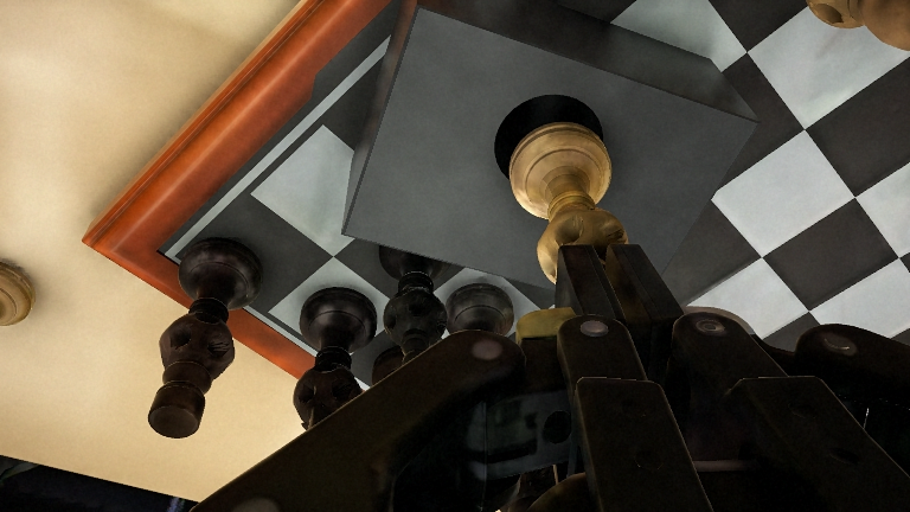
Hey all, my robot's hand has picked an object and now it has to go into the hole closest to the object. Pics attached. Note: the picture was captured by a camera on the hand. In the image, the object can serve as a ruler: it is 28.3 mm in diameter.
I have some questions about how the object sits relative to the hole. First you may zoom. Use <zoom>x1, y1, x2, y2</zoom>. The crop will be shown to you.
<zoom>390, 60, 650, 320</zoom>
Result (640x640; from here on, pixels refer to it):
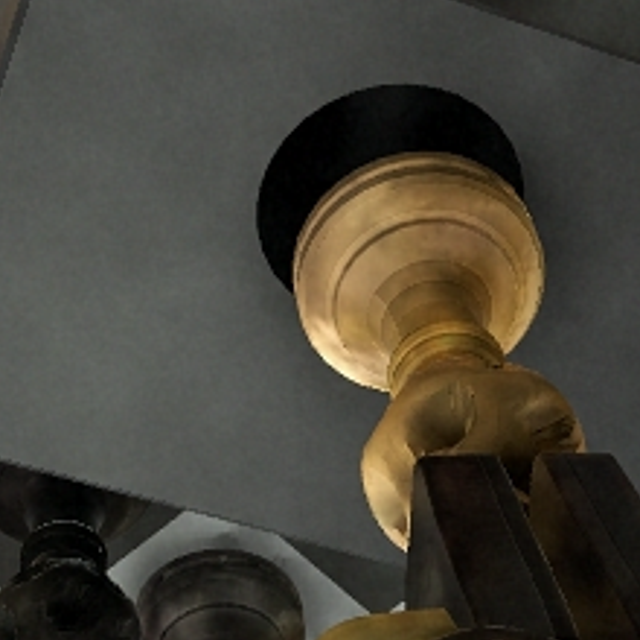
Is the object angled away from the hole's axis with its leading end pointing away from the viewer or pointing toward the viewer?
away
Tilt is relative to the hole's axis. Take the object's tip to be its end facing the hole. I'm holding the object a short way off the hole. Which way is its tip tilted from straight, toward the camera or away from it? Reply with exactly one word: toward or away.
away
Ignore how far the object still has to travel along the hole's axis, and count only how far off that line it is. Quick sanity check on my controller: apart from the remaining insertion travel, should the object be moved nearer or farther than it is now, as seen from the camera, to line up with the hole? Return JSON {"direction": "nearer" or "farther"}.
{"direction": "nearer"}
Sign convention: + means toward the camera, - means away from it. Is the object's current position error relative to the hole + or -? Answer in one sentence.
The error is -.
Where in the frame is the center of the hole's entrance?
[389, 209]
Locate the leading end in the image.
[412, 260]
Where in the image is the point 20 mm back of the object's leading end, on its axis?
[439, 347]
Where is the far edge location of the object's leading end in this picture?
[441, 358]
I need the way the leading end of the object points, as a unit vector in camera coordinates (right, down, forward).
[-0.03, -0.57, 0.82]
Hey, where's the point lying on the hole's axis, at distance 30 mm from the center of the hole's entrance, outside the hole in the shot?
[430, 349]
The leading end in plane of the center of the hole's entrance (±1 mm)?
yes
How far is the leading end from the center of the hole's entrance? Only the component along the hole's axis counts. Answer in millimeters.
0.7 mm
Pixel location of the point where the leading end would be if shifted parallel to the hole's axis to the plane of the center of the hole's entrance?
[412, 257]
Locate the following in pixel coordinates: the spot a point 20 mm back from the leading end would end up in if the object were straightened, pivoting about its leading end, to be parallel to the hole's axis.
[440, 352]
